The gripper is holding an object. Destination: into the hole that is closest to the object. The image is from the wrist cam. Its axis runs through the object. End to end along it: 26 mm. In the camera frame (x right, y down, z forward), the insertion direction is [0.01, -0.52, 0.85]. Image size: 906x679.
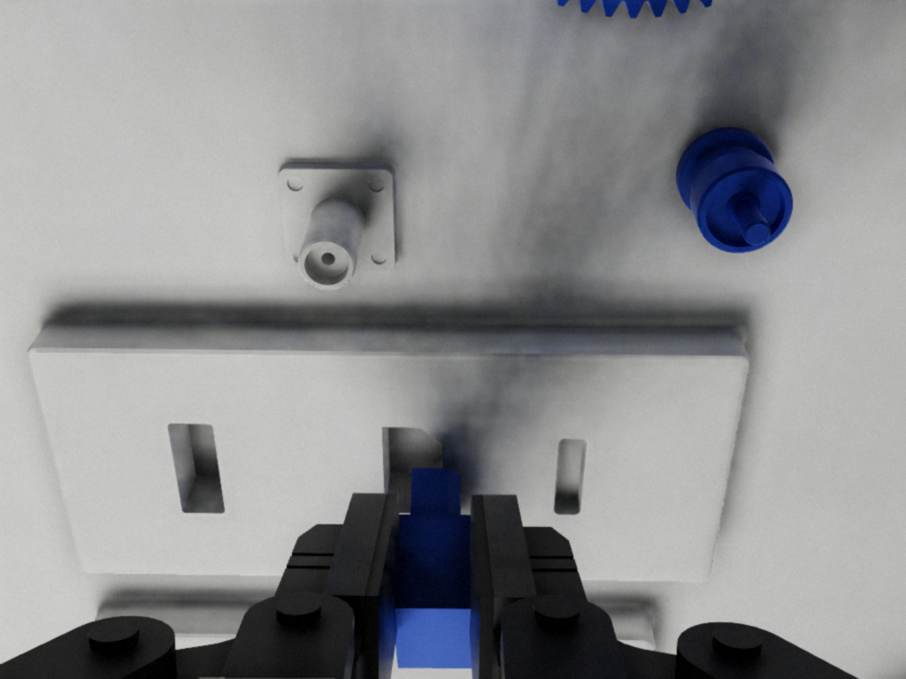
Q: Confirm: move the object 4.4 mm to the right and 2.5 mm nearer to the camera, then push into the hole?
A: Not yet. That move goes the wrong way. Tilt the object's tail end 17° nearer to the camera, pivoting on its leading end. Shift the object 4.4 mm to the left and 2.5 mm nearer to the camera. Then slide it straight in.
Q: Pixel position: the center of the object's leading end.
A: [437, 495]
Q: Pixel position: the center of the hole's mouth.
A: [413, 471]
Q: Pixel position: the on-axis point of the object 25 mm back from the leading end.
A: [434, 632]
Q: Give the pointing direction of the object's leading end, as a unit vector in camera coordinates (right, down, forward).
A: [0.01, -0.75, 0.66]
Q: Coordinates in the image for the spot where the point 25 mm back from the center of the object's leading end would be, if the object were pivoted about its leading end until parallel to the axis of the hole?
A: [432, 603]
